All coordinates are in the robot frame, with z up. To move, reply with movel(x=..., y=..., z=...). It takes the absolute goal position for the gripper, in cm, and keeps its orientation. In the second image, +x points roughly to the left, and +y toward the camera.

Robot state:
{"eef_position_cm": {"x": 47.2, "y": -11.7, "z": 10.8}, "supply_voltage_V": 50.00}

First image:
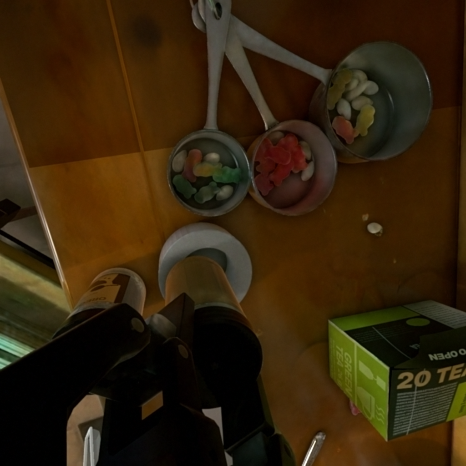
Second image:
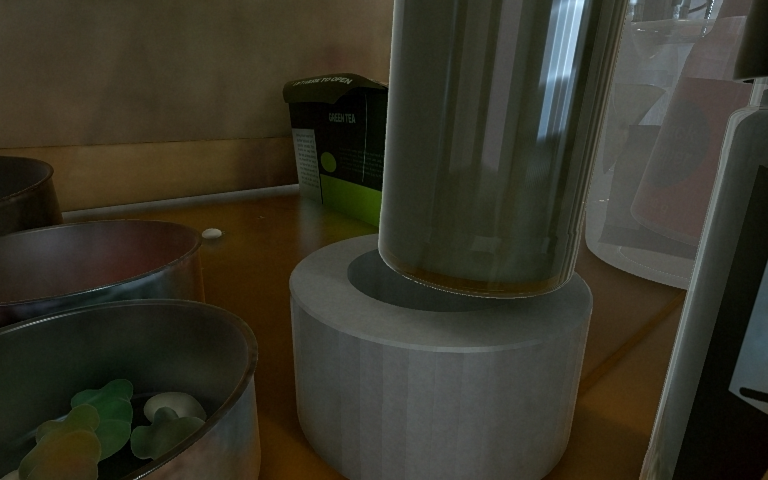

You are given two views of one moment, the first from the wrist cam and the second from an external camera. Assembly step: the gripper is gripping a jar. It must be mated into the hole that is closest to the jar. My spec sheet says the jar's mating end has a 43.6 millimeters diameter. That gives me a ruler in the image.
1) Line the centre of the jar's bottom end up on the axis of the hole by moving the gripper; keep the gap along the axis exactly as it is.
movel(x=48.0, y=-12.2, z=10.8)
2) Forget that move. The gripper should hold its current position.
movel(x=47.2, y=-11.7, z=10.8)
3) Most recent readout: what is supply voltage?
50.00 V
